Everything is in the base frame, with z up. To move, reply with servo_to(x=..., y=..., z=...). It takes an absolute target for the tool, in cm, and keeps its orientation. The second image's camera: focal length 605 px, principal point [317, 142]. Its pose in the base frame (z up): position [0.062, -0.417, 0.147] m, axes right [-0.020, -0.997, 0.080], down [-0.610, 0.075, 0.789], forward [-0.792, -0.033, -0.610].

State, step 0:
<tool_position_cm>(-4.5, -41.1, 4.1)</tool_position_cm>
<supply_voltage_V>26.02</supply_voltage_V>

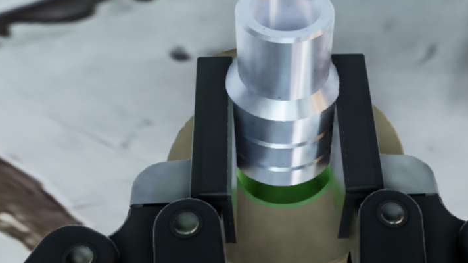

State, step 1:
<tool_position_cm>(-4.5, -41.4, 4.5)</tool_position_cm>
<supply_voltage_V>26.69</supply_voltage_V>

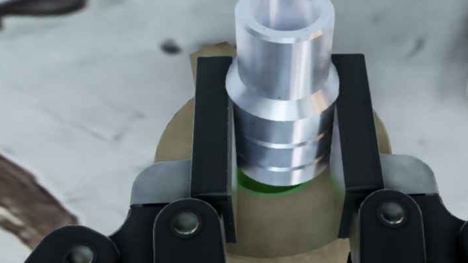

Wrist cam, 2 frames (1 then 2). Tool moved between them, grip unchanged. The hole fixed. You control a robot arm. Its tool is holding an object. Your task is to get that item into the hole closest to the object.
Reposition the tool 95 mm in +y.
servo_to(x=-4.5, y=-31.9, z=4.5)
